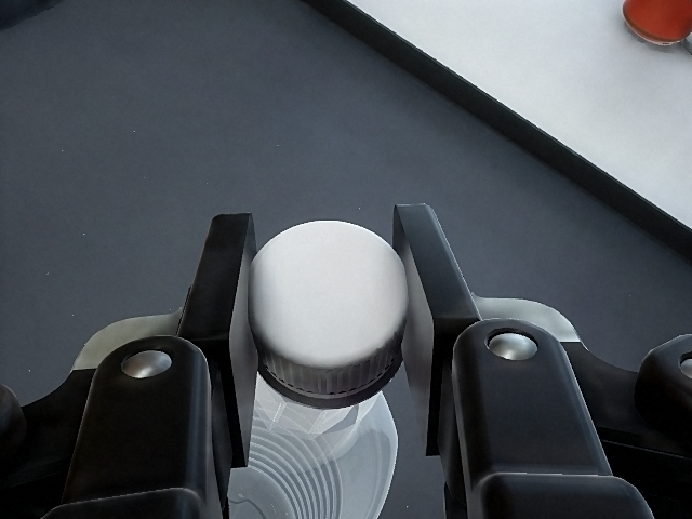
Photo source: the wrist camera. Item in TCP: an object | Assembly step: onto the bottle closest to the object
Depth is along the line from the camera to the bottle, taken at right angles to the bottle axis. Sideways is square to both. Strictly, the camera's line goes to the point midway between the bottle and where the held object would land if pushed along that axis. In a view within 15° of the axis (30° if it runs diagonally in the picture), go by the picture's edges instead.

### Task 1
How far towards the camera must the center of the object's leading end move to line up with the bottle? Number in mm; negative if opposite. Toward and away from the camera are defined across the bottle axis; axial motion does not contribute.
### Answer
0
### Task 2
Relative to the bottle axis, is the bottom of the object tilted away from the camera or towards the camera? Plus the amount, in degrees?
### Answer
7 deg away
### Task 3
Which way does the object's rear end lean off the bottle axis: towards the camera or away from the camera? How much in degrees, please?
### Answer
7 deg towards
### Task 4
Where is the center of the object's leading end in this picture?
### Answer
[328, 332]
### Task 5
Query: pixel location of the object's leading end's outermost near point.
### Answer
[294, 404]
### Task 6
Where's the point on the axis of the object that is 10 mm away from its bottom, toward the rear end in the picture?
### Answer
[327, 306]
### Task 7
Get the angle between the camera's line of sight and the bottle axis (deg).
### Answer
27
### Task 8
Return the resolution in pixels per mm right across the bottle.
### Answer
5.4
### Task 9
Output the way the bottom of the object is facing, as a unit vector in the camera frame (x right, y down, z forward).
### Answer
[-0.01, 0.52, 0.86]
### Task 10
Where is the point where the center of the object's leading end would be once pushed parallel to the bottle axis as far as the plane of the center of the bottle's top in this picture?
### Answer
[314, 360]
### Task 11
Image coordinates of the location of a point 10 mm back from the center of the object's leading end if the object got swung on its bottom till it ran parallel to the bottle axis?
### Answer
[341, 304]
